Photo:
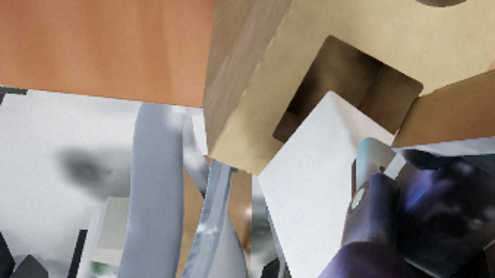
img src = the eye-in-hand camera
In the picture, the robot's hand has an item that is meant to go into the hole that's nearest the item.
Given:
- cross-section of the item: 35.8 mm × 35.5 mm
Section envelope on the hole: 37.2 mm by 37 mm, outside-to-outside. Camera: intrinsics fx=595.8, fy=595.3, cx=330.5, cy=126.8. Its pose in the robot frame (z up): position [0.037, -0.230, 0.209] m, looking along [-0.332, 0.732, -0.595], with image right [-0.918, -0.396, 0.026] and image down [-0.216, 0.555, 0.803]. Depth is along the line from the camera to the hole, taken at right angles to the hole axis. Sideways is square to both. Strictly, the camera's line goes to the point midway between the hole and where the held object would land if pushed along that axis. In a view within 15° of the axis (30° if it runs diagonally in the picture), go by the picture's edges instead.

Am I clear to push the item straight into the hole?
Not yet. Tilt the item's rear end 3.5° to the right, pivoting on its leading end. Roll it 9.2° anticlockwise, as seen from its rear end. Shift the item 11.9 mm to the right and 8.6 mm nearer to the camera. Then guide it straight in.
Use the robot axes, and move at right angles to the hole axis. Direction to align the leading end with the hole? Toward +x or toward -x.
-x
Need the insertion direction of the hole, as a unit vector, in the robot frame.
[0.00, 0.53, -0.85]
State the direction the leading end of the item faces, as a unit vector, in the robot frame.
[-0.04, 0.49, -0.87]
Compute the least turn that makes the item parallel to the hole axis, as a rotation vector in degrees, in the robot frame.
[2, -2, -1]
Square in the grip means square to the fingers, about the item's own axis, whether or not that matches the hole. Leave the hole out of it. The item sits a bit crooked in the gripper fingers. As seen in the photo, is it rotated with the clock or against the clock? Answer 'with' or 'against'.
with
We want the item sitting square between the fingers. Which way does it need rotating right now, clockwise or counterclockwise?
It needs rotating counterclockwise, by 7.8°.
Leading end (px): (336, 163)
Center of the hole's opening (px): (349, 110)
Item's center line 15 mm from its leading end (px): (346, 188)
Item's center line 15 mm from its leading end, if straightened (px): (349, 186)
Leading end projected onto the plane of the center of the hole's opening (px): (329, 150)
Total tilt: 3.5°
